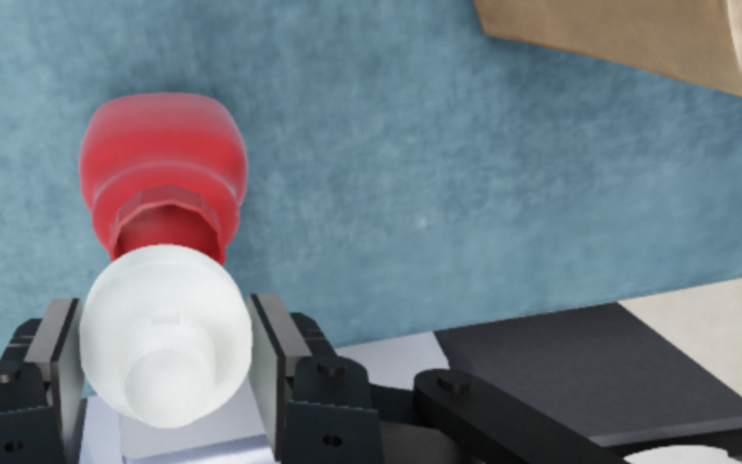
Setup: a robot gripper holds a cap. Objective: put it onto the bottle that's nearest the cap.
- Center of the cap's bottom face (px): (164, 321)
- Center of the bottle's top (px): (167, 254)
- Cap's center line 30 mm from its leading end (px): (167, 376)
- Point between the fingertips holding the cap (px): (165, 342)
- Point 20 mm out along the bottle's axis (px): (169, 286)
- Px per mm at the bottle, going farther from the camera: 2.9
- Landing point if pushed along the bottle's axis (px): (162, 261)
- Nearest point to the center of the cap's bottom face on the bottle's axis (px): (170, 313)
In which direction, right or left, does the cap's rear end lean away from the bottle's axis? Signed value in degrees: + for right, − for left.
0
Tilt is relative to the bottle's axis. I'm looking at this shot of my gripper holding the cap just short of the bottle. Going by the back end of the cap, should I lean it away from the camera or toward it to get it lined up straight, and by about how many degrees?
Away from the camera, 10°
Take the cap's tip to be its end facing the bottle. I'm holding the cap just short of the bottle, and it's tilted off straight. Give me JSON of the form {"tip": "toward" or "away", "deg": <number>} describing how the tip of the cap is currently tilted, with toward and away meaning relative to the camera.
{"tip": "away", "deg": 10}
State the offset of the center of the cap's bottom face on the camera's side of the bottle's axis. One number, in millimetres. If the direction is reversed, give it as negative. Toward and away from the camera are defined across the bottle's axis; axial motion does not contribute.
-2.5
